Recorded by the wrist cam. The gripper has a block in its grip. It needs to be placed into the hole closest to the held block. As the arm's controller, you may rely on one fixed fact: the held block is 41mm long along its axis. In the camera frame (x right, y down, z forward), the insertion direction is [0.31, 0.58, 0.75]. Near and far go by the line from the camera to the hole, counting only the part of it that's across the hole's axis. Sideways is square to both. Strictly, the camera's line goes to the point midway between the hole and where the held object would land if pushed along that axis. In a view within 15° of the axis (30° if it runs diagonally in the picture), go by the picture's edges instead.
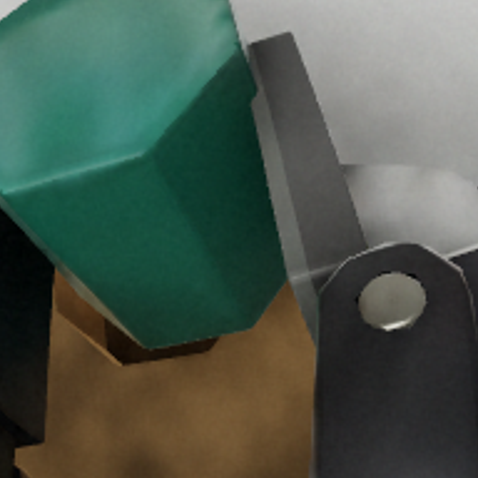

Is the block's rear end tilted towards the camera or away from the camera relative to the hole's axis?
away
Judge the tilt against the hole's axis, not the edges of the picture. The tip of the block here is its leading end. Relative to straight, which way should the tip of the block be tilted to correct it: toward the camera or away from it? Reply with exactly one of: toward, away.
away
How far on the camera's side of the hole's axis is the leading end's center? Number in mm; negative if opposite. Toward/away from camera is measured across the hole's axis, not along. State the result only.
8.8
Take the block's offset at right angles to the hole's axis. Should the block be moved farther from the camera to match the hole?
Yes
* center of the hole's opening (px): (146, 258)
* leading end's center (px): (184, 238)
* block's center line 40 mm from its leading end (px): (72, 56)
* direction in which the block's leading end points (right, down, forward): [0.35, 0.66, 0.66]
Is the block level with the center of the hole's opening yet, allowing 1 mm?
no
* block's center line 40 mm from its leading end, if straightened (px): (83, 80)
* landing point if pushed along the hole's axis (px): (204, 268)
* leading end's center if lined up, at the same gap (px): (123, 228)
